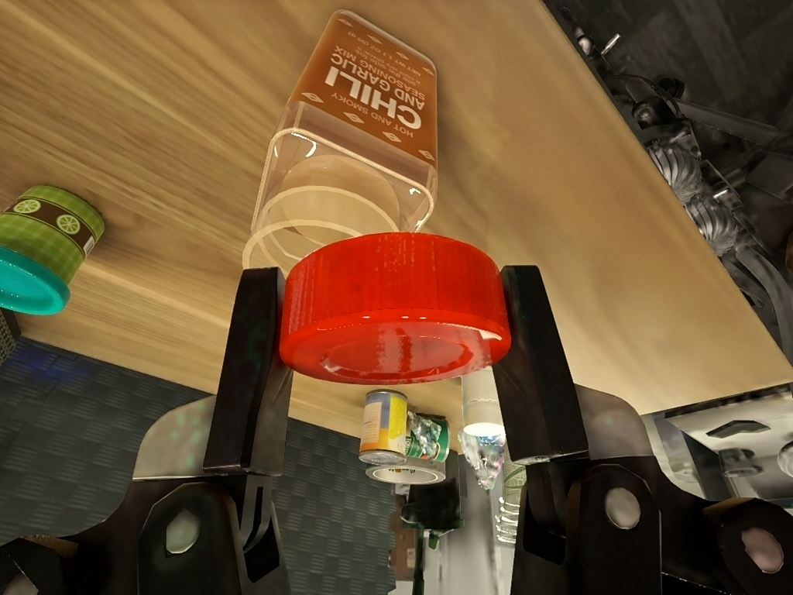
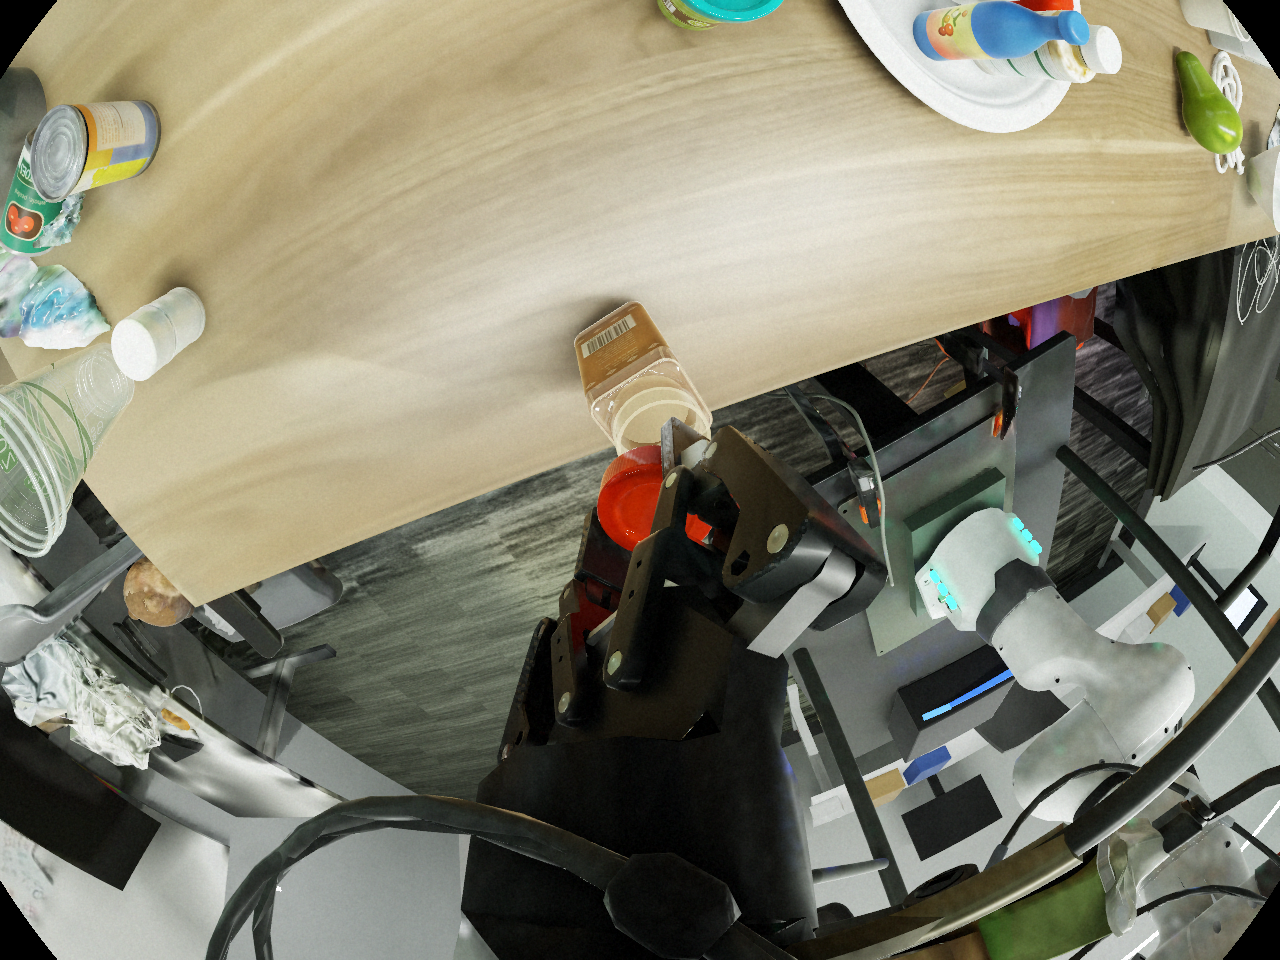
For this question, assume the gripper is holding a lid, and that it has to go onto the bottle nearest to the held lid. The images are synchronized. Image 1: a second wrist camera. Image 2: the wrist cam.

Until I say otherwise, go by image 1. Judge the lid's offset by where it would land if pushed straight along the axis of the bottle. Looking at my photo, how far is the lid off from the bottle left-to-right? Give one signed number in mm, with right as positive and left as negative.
+15.7 mm

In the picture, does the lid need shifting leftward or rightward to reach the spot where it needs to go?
It needs shifting leftward.

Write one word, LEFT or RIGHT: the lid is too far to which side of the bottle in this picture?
RIGHT

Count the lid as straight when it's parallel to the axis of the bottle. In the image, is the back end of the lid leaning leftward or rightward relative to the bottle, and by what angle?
Rightward, 8°

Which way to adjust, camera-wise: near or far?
Far.

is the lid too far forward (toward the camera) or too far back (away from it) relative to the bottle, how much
too far forward, 9.2 mm

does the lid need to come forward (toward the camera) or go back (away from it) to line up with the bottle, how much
back, 9.2 mm

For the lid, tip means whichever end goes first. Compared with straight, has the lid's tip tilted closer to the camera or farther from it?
Closer to the camera.
